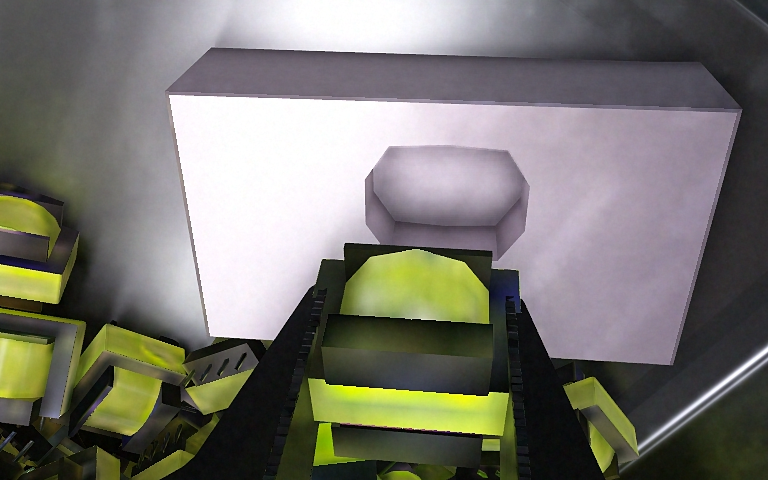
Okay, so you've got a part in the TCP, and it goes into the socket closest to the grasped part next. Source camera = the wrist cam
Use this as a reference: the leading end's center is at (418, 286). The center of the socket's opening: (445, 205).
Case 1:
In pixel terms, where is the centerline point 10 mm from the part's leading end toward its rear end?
(412, 346)
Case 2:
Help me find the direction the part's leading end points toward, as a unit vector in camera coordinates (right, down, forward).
[0.11, -0.65, 0.75]
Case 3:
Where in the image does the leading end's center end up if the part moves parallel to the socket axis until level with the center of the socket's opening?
(428, 195)
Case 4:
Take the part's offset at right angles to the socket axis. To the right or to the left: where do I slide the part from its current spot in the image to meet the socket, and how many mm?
To the right, 2.8 mm
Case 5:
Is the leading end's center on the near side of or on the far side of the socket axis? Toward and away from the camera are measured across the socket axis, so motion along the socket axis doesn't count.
near side
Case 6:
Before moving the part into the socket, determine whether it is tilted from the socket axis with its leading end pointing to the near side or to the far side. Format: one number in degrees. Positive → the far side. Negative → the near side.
-9
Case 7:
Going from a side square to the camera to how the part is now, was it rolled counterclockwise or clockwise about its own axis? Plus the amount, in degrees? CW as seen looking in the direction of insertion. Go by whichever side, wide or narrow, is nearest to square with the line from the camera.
counterclockwise, 3°
